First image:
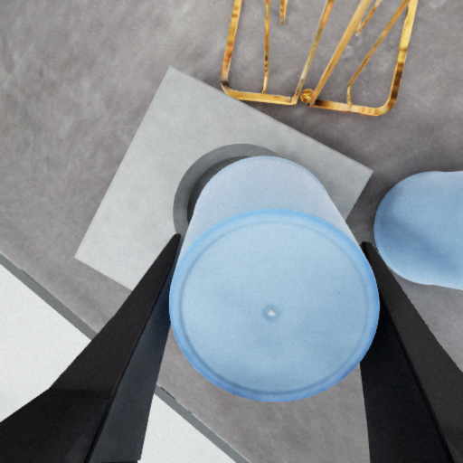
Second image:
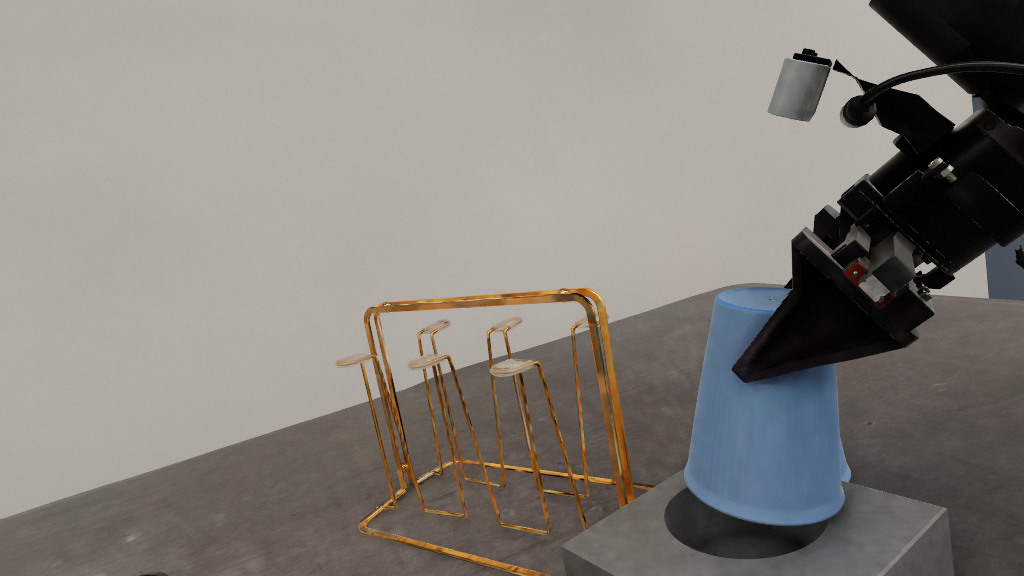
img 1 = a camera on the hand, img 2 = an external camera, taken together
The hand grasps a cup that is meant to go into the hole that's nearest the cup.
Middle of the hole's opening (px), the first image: (240, 212)
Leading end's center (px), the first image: (262, 228)
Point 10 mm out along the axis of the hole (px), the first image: (239, 212)
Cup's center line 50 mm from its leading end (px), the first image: (265, 252)
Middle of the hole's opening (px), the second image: (742, 512)
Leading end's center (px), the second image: (760, 483)
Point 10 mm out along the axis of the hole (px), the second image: (740, 495)
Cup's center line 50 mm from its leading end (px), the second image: (765, 400)
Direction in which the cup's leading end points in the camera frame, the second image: [0.03, 0.98, 0.22]
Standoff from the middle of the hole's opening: 10.0 mm
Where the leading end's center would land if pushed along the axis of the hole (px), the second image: (763, 499)
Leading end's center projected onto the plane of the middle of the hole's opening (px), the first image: (262, 228)
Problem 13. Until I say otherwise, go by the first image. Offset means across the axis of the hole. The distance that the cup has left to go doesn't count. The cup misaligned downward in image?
Yes
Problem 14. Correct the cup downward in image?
No
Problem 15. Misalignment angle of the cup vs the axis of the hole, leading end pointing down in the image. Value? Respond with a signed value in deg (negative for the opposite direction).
-10
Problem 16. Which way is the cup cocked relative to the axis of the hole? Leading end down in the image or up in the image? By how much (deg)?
Up, 10°
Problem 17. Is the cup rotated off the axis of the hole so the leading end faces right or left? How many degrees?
Left, 1°
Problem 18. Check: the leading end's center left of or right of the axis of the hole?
Right
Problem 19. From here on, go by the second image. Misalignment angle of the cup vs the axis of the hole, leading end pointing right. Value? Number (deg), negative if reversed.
-10
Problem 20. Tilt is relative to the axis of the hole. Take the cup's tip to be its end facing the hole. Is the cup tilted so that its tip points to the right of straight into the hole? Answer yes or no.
no
